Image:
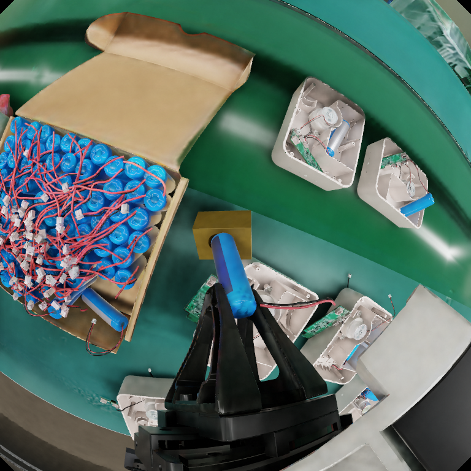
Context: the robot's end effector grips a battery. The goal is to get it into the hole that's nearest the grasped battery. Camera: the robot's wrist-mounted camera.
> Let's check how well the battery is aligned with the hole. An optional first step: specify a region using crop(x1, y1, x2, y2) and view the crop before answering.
crop(140, 180, 270, 310)
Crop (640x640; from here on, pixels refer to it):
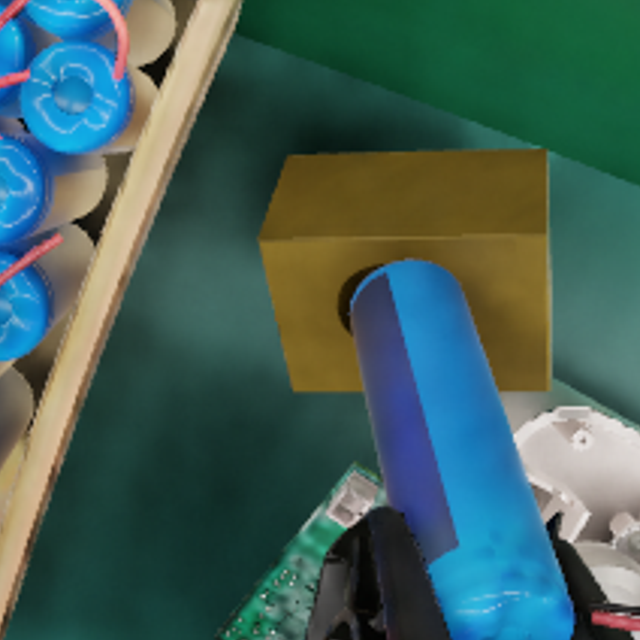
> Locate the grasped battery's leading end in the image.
(406, 305)
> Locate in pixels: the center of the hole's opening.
(394, 310)
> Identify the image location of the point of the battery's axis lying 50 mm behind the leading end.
(473, 546)
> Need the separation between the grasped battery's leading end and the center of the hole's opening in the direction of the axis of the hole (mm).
2.9 mm
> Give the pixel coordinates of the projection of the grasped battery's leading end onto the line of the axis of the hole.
(392, 322)
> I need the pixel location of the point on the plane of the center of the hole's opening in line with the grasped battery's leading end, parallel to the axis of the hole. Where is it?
(408, 293)
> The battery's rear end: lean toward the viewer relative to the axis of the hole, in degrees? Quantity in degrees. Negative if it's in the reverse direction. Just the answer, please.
+6
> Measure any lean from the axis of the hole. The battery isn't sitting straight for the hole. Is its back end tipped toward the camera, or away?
Toward
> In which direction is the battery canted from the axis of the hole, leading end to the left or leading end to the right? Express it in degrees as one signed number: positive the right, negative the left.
-15
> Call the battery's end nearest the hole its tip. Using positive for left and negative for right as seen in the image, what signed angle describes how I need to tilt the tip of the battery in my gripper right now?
-15°
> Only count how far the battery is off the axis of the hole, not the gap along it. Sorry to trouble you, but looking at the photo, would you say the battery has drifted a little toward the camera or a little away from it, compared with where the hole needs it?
toward
